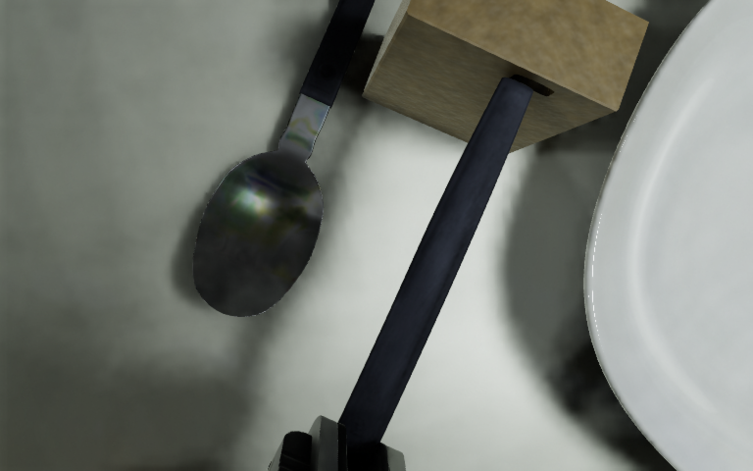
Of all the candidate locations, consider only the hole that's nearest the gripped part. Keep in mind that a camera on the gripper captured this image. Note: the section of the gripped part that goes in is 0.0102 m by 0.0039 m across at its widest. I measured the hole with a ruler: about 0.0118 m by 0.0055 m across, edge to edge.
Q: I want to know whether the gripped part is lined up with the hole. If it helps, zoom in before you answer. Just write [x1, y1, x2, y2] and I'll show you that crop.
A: [430, 60, 600, 230]
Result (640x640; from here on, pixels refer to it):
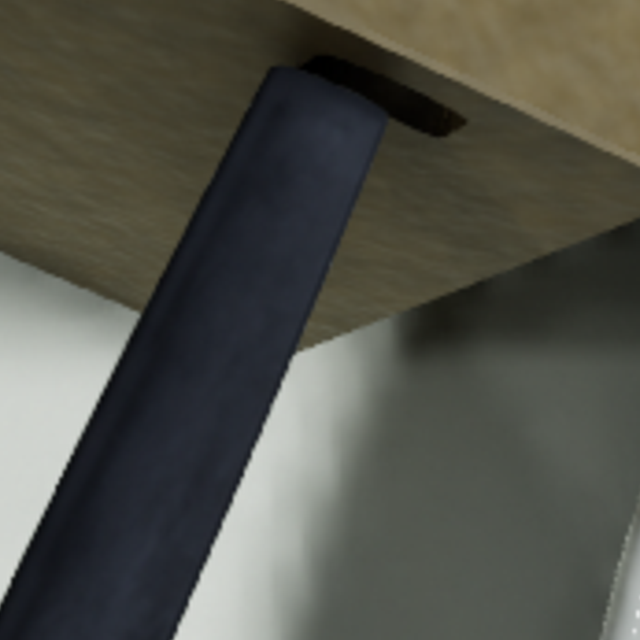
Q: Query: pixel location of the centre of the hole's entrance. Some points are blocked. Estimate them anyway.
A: (383, 95)
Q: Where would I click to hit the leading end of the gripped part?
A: (332, 85)
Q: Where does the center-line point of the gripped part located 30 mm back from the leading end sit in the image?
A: (153, 473)
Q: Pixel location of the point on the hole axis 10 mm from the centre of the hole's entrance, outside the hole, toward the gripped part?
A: (335, 227)
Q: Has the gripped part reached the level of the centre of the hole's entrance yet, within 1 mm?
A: Yes
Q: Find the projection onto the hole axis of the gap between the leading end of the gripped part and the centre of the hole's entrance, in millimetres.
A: 0.6 mm
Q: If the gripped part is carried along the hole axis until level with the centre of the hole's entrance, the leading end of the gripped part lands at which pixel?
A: (335, 77)
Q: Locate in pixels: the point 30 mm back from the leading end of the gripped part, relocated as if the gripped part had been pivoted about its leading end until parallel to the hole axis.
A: (185, 485)
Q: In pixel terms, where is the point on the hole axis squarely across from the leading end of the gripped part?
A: (380, 102)
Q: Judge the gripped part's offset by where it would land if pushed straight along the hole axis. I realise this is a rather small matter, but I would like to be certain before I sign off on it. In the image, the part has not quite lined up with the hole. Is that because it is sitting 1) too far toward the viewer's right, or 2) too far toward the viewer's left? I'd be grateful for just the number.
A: 2
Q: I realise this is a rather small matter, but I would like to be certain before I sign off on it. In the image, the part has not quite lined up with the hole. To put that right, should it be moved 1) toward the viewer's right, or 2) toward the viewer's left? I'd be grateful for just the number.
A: 1
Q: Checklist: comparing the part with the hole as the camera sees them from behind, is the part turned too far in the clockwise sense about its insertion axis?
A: No
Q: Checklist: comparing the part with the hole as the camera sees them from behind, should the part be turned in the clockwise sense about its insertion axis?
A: Yes
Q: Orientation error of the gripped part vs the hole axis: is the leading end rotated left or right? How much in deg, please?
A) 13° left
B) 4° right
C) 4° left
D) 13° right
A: B
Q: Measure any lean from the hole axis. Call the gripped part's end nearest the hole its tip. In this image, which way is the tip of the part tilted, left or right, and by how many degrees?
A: Right, 4 degrees
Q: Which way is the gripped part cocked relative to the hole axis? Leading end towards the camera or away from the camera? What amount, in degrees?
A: 0°
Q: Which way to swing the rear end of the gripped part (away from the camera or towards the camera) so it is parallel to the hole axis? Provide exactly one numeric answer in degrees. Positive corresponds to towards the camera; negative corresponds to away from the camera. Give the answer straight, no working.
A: 0
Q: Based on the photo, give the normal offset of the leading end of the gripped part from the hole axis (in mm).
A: 3.6 mm
